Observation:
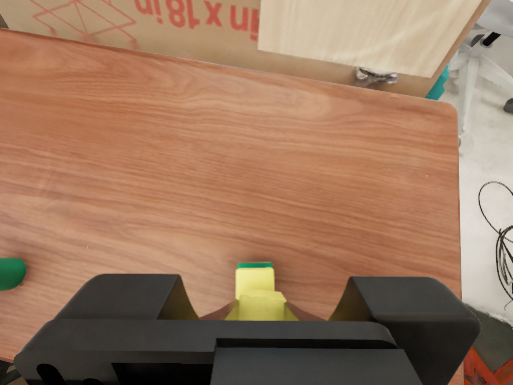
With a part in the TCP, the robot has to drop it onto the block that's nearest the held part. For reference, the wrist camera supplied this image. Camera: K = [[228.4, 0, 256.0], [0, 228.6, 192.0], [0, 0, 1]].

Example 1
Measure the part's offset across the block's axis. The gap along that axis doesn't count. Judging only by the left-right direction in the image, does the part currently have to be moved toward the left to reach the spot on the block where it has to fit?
Yes

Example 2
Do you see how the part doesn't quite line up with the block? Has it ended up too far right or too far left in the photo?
It's ended up too far right.

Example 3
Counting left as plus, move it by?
3.0 mm

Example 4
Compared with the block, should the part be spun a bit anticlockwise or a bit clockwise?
anticlockwise

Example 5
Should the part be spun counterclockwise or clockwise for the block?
Counterclockwise

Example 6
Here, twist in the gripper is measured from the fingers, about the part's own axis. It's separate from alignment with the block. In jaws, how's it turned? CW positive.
+5.4°

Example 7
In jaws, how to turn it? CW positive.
-5.4°

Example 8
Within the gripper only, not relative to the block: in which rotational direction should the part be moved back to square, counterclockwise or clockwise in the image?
Counterclockwise

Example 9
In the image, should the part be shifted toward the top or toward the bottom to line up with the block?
Toward the bottom

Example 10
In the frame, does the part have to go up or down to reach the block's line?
It has to go down in the frame.
